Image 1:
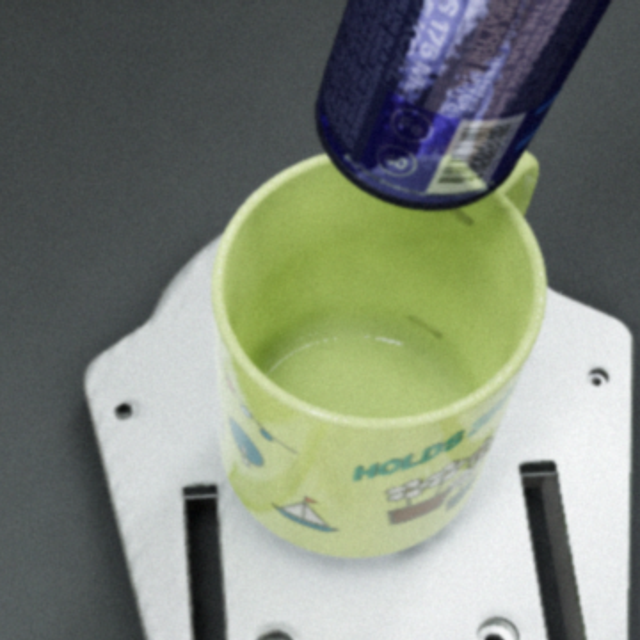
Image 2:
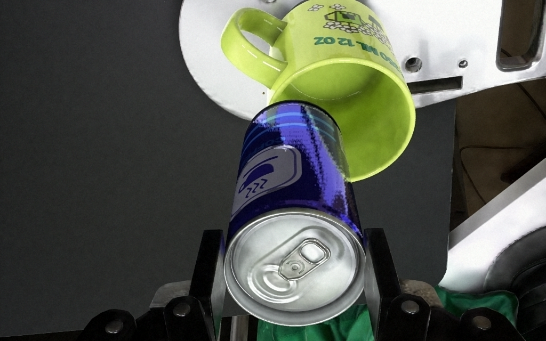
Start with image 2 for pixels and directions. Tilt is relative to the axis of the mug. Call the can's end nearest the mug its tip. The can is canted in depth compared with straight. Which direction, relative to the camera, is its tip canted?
Away from the camera

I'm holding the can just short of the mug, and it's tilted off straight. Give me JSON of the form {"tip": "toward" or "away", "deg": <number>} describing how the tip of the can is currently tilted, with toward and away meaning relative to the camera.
{"tip": "away", "deg": 10}

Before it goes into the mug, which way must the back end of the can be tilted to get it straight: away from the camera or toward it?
The back end must be tilted 10° away from the camera.

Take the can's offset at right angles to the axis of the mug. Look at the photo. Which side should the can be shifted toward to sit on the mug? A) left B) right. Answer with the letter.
B

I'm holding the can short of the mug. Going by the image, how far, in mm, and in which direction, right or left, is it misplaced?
27 mm, left

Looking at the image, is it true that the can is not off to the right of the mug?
Yes

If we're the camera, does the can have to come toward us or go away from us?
away from us
